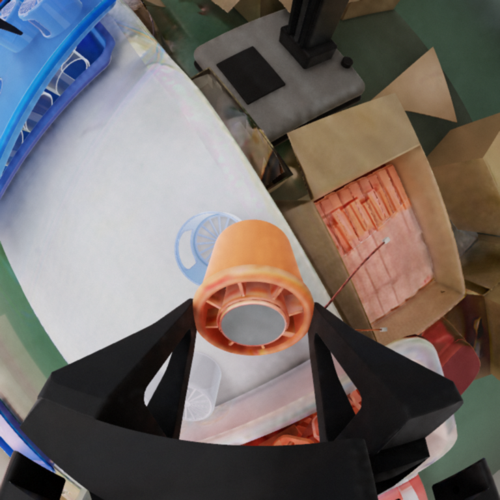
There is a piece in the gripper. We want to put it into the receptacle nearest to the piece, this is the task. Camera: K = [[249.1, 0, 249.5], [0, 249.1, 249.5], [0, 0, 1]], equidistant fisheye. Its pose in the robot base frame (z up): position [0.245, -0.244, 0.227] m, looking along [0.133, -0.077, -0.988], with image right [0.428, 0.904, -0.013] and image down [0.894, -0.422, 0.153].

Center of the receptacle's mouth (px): [211, 250]
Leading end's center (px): [252, 254]
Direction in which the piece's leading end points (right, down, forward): [0.00, -0.53, 0.85]
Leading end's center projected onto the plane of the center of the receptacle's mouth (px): [252, 250]

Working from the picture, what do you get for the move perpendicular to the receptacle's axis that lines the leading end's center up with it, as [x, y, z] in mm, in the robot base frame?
[-12.0, -26.3, 0.0]

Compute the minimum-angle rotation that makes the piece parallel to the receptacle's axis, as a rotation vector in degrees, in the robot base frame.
[-10, -21, 0]

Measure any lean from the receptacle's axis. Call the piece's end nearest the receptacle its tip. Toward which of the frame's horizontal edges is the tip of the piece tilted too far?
Toward the top edge

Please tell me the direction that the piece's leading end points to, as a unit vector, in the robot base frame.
[-0.36, 0.16, -0.92]

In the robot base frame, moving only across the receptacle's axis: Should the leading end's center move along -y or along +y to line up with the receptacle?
-y

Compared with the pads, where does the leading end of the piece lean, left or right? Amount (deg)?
1° left

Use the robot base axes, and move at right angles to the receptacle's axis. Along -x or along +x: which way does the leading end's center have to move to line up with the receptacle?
-x
